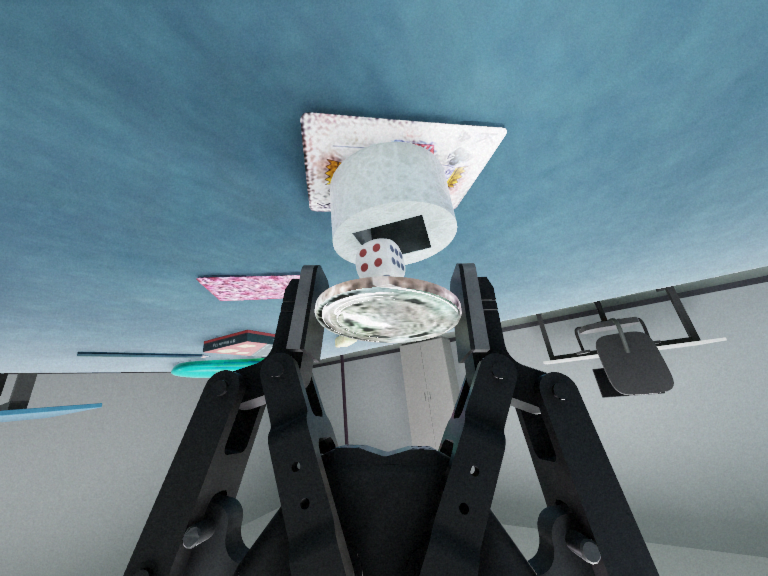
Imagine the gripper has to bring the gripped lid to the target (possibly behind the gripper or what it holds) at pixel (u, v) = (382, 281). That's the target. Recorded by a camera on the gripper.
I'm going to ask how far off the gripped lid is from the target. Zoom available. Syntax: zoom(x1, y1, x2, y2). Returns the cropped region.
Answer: zoom(310, 190, 520, 400)
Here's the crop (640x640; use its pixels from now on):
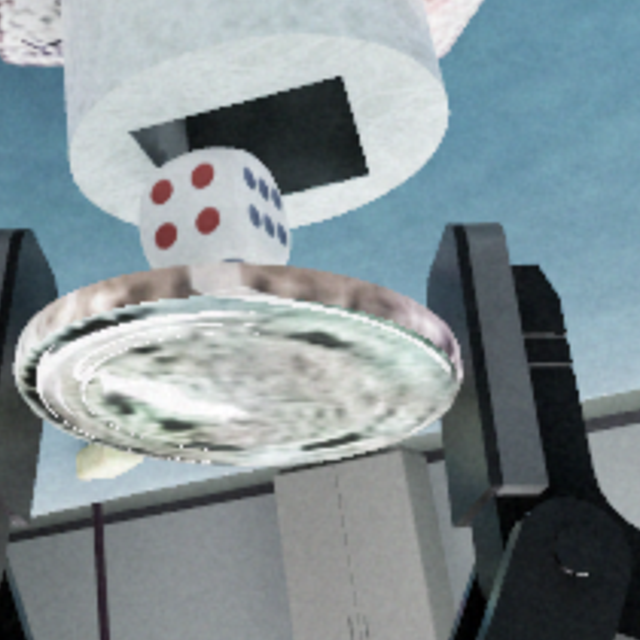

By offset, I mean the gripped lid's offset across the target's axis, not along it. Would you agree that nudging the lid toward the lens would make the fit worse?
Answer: Yes

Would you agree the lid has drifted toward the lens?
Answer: Yes

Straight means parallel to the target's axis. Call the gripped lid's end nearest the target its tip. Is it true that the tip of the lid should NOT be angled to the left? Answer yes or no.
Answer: no

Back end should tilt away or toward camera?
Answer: away

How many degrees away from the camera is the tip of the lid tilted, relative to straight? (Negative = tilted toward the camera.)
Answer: 9°

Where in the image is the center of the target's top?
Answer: (222,278)

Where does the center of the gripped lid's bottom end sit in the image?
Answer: (237,374)

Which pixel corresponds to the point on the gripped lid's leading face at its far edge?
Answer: (242,445)

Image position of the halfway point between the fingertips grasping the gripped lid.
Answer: (237,269)

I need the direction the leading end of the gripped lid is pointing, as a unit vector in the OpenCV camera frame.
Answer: [0.02, -0.88, 0.48]

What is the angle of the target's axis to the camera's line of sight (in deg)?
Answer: 68 degrees

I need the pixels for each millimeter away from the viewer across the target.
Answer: 2.5

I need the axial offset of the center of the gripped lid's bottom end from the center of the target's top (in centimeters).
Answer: 1.6 cm

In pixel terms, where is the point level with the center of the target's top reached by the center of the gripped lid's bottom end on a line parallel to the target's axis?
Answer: (224,271)
